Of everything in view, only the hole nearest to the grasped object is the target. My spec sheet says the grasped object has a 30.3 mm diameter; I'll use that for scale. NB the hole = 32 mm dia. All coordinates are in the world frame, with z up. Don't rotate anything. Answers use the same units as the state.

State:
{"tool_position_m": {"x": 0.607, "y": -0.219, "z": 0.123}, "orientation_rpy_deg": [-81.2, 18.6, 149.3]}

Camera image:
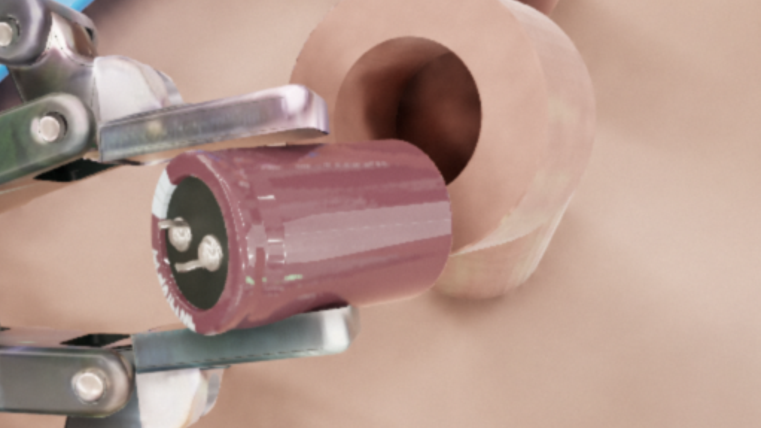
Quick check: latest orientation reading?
[-81.2, 18.6, 149.3]
